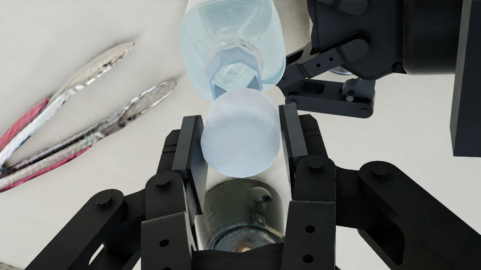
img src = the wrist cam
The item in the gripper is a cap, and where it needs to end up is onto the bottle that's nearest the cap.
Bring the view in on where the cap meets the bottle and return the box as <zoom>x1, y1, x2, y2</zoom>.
<zoom>190, 40, 330, 180</zoom>
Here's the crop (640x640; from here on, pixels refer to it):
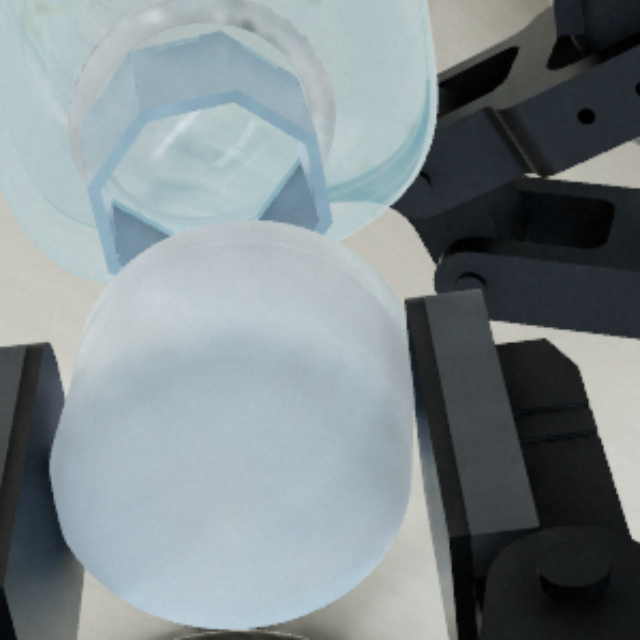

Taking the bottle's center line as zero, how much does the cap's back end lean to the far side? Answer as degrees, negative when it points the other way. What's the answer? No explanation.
-2

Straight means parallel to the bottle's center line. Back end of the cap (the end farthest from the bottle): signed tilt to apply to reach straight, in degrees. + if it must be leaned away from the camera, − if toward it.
2°

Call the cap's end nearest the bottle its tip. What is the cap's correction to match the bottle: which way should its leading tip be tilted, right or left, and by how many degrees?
Left, 6 degrees

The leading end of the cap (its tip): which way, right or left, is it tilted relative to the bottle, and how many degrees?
Right, 6°
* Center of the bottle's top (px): (212, 205)
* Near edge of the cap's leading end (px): (213, 220)
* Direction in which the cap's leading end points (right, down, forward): [0.00, -0.54, 0.84]
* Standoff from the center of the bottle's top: 34.5 mm
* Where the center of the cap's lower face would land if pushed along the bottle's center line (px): (210, 207)
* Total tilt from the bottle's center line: 6 degrees
